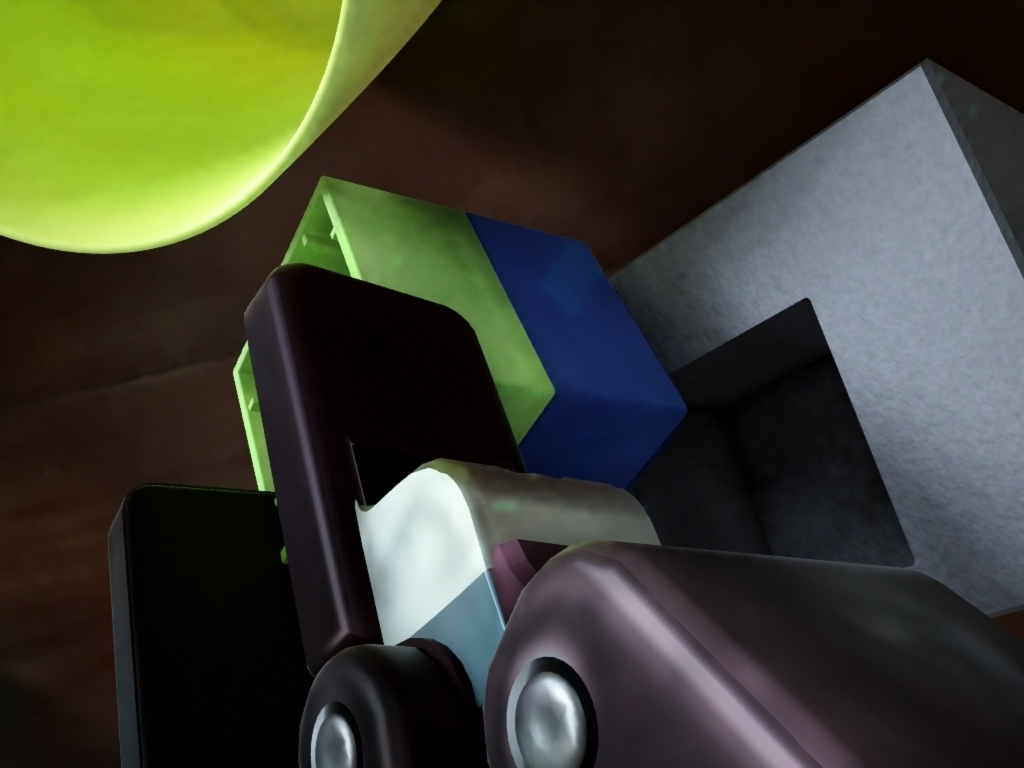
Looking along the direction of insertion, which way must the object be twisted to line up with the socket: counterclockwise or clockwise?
clockwise

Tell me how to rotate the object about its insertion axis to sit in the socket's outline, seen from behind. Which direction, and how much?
Clockwise, 20 degrees

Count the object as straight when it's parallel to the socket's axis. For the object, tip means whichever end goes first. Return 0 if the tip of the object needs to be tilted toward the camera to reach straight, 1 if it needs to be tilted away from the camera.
1

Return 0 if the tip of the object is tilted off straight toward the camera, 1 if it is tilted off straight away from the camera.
0

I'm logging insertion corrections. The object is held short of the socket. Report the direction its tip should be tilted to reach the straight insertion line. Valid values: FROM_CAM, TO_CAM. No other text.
FROM_CAM

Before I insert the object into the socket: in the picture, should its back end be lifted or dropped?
Dropped

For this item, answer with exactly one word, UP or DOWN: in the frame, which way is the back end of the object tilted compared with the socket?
UP

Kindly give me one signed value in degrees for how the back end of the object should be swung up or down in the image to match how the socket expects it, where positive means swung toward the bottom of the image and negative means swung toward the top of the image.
+5°

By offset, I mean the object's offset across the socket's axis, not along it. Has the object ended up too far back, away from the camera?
Yes

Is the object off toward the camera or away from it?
away

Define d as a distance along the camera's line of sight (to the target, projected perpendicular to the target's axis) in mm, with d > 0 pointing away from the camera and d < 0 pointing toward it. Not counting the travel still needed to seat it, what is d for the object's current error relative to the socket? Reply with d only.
19.8

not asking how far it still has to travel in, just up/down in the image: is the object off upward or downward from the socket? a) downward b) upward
b

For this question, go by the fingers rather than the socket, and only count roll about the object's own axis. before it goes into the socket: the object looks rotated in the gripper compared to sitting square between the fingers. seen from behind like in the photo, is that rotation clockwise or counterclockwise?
counterclockwise

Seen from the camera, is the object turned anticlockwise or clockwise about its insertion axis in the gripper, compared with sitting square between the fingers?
Anticlockwise
